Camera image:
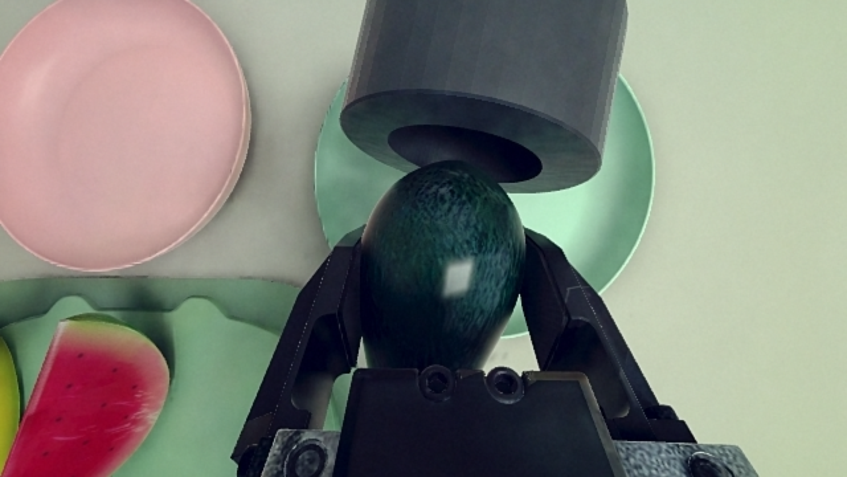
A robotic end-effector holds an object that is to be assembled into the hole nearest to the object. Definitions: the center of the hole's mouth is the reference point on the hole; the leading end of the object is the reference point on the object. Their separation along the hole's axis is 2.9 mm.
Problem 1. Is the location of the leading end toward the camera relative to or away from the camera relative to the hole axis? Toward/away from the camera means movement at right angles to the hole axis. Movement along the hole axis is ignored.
Toward
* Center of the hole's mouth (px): (462, 159)
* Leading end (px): (461, 162)
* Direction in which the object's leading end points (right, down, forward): [0.21, -0.98, 0.05]
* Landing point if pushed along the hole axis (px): (462, 154)
